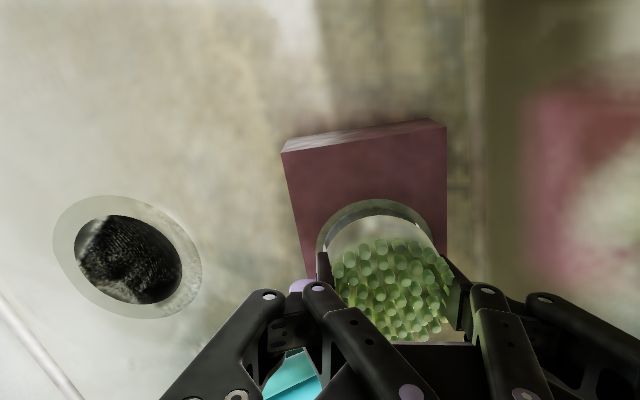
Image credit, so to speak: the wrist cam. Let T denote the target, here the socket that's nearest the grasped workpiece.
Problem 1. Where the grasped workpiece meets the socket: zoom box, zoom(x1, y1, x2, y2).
zoom(280, 160, 460, 340)
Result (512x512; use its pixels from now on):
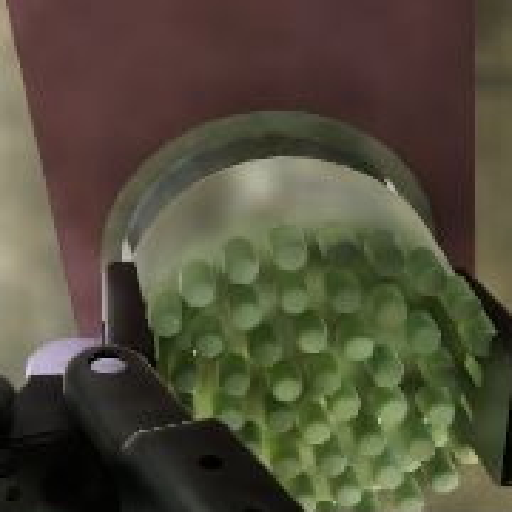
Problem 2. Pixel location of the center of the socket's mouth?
[266, 263]
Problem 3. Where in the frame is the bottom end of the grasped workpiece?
[276, 285]
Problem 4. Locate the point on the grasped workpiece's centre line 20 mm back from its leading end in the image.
[294, 351]
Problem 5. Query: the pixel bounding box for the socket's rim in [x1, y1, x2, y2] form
[122, 131, 412, 378]
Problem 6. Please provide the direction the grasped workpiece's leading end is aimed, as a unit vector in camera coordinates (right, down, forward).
[0.00, -0.40, 0.92]
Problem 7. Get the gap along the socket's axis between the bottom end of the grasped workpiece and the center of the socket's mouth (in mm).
15.8
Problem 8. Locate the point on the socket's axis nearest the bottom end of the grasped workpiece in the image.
[277, 306]
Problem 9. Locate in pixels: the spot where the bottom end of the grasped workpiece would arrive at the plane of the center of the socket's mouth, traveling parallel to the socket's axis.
[265, 243]
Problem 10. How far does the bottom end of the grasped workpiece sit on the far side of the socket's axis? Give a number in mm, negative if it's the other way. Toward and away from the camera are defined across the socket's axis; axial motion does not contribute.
-5.0
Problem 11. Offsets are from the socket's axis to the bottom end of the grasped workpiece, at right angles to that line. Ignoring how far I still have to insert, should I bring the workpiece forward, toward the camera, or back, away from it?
I should bring it back.
